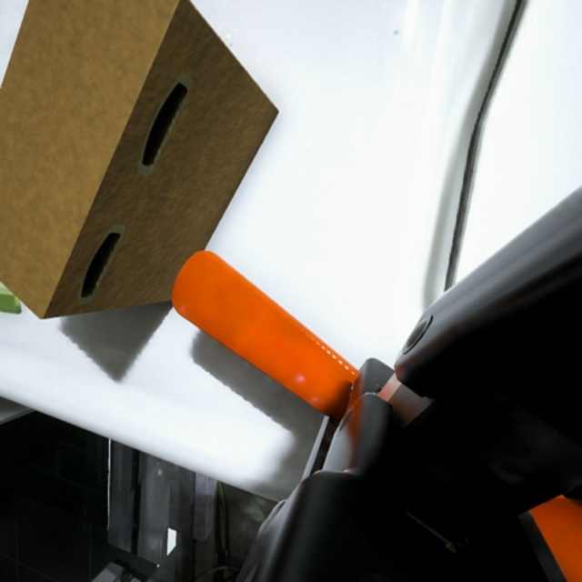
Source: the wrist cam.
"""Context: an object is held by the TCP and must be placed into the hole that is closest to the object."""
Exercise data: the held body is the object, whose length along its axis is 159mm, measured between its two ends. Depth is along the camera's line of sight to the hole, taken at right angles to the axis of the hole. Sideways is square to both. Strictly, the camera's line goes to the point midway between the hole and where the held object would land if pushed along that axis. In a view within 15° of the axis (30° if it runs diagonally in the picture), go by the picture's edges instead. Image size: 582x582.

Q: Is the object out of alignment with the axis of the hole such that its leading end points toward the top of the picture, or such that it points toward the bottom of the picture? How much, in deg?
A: 1 degree down

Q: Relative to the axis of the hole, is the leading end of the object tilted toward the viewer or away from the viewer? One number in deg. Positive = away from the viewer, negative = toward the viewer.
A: 0

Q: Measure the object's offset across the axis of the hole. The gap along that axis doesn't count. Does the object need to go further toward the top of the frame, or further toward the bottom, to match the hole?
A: Further toward the bottom

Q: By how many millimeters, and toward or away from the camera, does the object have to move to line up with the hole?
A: 4 mm toward the camera.

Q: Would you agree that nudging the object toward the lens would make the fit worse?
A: No
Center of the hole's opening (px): (98, 265)
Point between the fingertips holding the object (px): (379, 409)
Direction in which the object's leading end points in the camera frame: [-0.80, -0.56, 0.21]

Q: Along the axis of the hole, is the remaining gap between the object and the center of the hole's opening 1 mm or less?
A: No
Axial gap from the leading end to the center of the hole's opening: 20 mm
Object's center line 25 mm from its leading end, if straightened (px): (241, 320)
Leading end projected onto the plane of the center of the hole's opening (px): (138, 239)
